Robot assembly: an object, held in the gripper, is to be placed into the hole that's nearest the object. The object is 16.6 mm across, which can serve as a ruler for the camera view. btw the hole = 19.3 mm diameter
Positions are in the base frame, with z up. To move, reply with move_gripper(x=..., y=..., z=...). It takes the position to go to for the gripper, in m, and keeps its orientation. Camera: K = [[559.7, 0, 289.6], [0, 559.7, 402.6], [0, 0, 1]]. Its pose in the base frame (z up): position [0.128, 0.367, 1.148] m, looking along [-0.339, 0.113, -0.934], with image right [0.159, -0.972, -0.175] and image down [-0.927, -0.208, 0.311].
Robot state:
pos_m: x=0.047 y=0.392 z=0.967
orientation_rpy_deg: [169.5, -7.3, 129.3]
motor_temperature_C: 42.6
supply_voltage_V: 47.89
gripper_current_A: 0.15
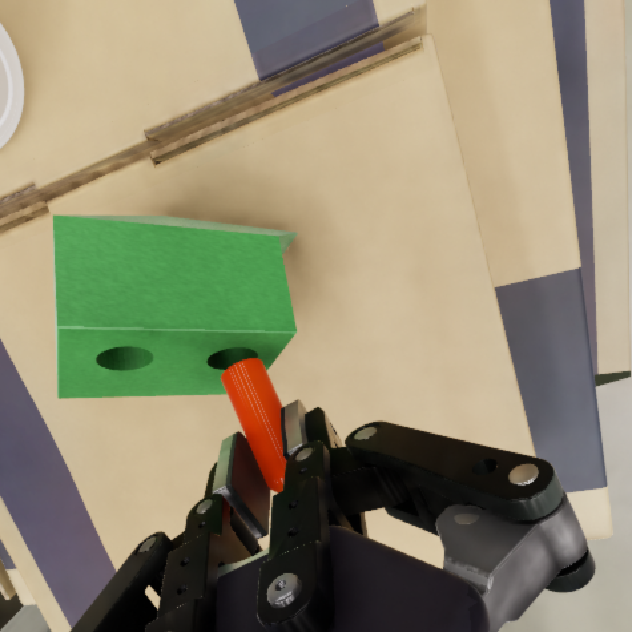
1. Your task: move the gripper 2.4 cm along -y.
move_gripper(x=0.047, y=0.368, z=0.967)
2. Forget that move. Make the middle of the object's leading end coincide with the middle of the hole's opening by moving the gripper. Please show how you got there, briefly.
Now at x=0.047 y=0.392 z=0.967
Move by x=0.002 y=0.005 z=-0.005
x: 0.047 + 0.002 = 0.049
y: 0.392 + 0.005 = 0.397
z: 0.967 - 0.005 = 0.962
So: move_gripper(x=0.049, y=0.397, z=0.962)
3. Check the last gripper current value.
0.15 A
